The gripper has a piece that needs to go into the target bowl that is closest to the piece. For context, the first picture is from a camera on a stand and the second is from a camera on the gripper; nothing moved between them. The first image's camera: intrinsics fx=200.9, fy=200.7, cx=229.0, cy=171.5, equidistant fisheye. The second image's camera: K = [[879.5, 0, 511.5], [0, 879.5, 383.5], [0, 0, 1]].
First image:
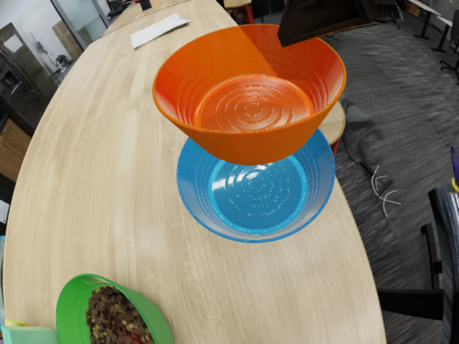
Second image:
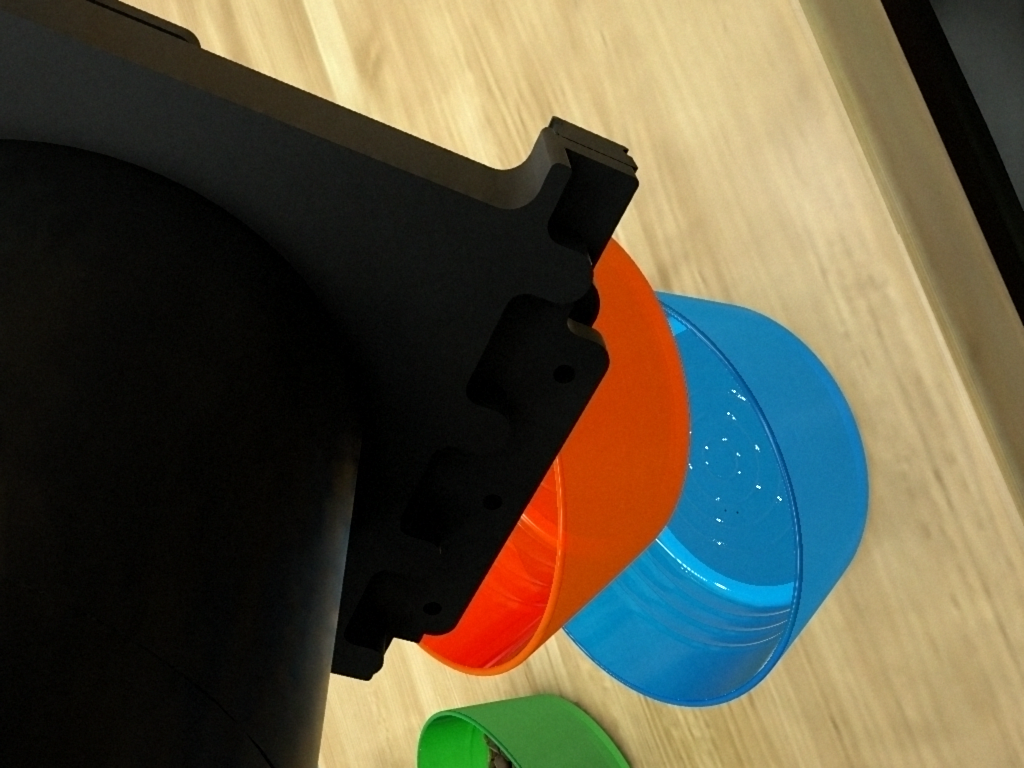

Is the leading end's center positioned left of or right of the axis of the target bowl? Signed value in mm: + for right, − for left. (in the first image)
2.8
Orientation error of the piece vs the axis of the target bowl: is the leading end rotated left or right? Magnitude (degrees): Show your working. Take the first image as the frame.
Leading end at (253, 112)
30 mm back along its center line: (249, 81)
If it were straight, that would be at (249, 81)
The difference has a component of 0.4 px left
At about 1.51 px/mm, that's 0.4 / 1.51 = 0.3 mm
Its back end leans asin(0.3 / 30) = 1° that way, so its leading end points right
Final answer: Right, 1°
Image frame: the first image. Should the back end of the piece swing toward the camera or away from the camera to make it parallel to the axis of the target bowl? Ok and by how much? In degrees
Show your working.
If it were straight, the piece would be seen about 45° from end-on
It's seen about 44° from end-on
Its back end leans 45 - 44 = 1° toward the camera, so its leading end points away from the camera
Final answer: Away, 1°
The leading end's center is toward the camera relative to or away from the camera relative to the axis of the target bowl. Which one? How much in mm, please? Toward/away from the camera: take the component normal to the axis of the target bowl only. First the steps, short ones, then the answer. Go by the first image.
The first image: leading end at (253, 112), target bowl at (254, 158)
The second image: leading end at (559, 387), target bowl at (616, 497)
Let g be the gap along the axis, d the offset away from the first image's camera, and s the offset to the right in the first image
s ≈ 2.8 mm
In the first image it looks 35.9 mm out along the axis: 0.53 g + 0.85 d - 0.02 s = 35.9
In the second image it looks 3.4 mm out along the axis: 0.78 g - 0.15 d - 0.61 s = 3.4
Solving: g = 13.1 mm, d = 34.1 mm
Final answer: Away, 34.1 mm
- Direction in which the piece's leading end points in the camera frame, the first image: [0.17, 0.46, 0.87]
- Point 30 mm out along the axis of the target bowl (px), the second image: (532, 529)
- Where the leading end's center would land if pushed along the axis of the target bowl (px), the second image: (596, 377)
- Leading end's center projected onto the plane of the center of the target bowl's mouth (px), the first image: (254, 123)
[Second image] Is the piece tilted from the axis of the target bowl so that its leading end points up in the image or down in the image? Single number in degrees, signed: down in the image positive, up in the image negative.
0
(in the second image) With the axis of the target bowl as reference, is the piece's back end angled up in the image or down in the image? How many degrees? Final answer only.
0°
